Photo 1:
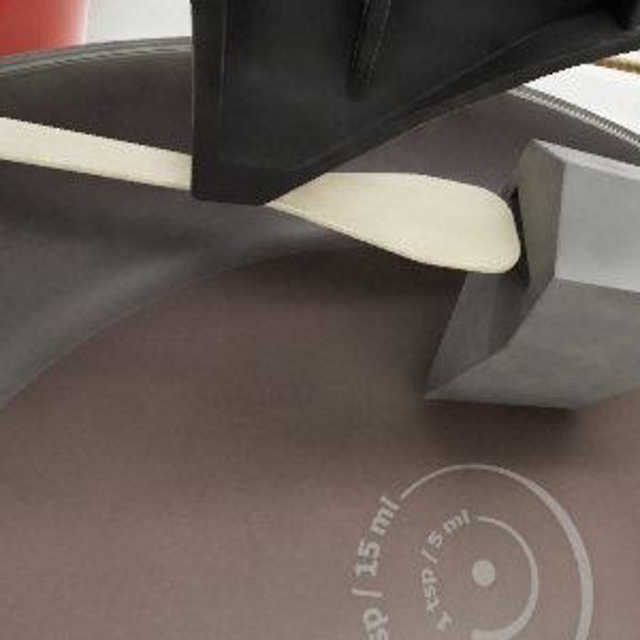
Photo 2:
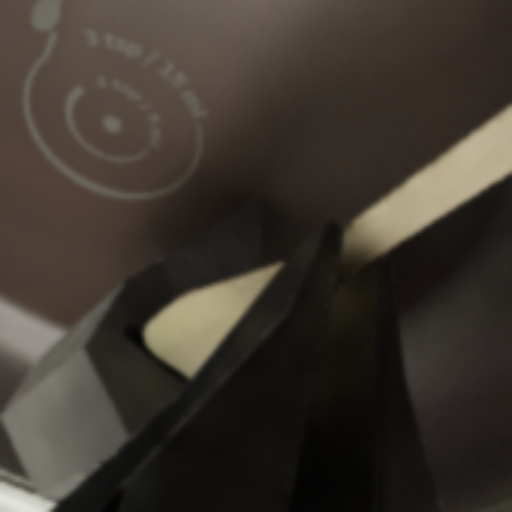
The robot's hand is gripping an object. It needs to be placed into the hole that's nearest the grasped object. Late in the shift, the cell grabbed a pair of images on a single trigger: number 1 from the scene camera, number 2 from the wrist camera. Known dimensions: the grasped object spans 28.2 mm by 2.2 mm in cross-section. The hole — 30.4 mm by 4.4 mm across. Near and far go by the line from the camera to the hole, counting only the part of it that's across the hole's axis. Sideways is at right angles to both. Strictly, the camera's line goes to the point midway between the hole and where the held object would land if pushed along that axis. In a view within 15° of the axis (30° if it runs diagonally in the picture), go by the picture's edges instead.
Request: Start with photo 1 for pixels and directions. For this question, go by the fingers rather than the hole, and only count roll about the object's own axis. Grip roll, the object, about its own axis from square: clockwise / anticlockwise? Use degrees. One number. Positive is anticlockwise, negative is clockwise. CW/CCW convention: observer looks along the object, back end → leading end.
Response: -0.7
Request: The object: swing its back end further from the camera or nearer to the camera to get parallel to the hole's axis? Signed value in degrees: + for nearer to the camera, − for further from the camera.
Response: 0.0
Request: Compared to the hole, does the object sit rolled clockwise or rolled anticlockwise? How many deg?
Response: anticlockwise, 7.1°
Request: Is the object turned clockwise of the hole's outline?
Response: No.
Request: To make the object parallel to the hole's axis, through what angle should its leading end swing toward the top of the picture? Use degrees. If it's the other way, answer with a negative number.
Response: -0.5
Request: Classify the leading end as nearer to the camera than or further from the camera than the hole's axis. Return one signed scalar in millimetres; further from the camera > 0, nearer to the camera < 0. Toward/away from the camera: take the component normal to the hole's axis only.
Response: 0.6
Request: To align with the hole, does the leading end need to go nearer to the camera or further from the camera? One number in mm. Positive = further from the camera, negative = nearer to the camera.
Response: -0.6
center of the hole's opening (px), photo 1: (519, 236)
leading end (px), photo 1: (515, 233)
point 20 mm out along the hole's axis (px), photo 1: (436, 220)
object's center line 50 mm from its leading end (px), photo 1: (285, 190)
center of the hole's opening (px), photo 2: (172, 366)
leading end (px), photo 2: (177, 366)
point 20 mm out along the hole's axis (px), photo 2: (219, 335)
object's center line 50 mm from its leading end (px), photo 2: (310, 276)
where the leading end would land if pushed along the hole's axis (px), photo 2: (175, 367)
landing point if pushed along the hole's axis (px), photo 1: (519, 233)
